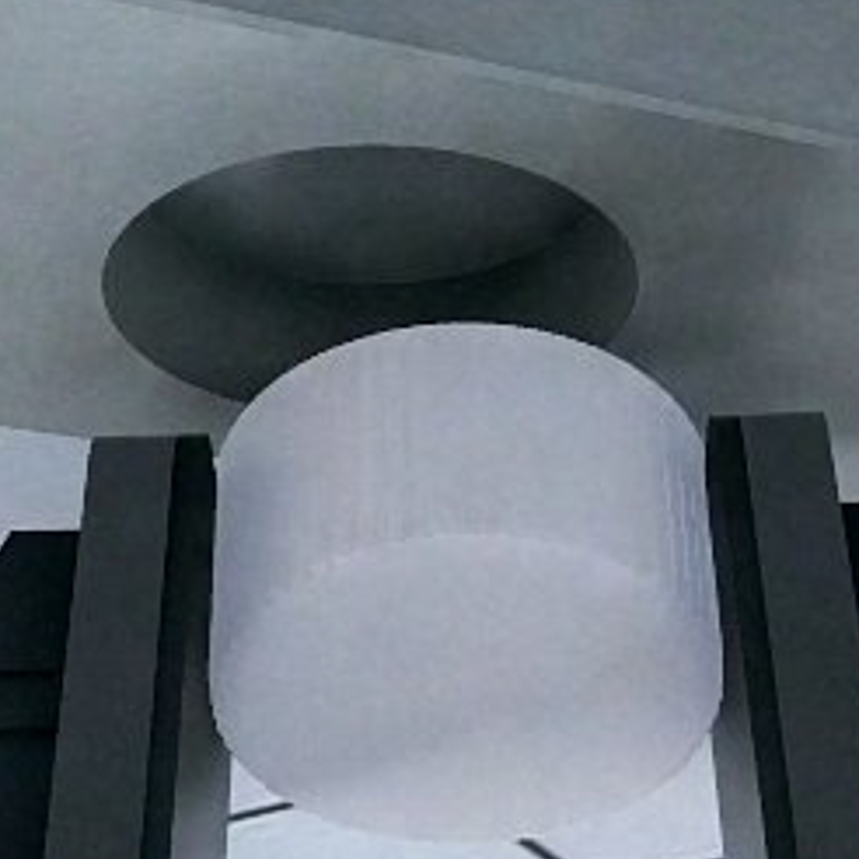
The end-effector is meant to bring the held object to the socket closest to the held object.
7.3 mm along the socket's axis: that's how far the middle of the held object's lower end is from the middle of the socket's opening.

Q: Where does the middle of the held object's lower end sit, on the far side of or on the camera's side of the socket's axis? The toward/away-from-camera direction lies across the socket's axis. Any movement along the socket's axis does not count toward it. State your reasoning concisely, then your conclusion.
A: Leading end at [461, 494], socket at [371, 294]
Gap along the axis ≈ 7.3 mm
Pushed straight in, it lands at [459, 392]
Its miss has a component of 100.1 px away from the camera
Scale that way ≈ 7.87 px/mm
Offset = 100.1 / 7.87 = 12.7 mm
Answer: far side

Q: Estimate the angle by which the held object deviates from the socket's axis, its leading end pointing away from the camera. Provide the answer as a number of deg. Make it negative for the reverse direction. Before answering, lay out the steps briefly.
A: If it were straight, the held object would be seen about 64° from end-on
It's seen about 49° from end-on
Its rear end leans 64 - 49 = 15° towards the camera, so its leading end points away from the camera
Answer: 15

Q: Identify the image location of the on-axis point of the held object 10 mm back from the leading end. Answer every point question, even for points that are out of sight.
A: [464, 618]

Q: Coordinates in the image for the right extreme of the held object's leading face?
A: [708, 491]

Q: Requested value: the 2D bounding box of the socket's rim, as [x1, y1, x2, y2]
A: [101, 145, 638, 418]

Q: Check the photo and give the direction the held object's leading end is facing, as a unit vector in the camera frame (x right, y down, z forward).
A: [-0.02, -0.76, 0.65]

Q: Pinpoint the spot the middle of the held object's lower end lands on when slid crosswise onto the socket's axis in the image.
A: [372, 401]
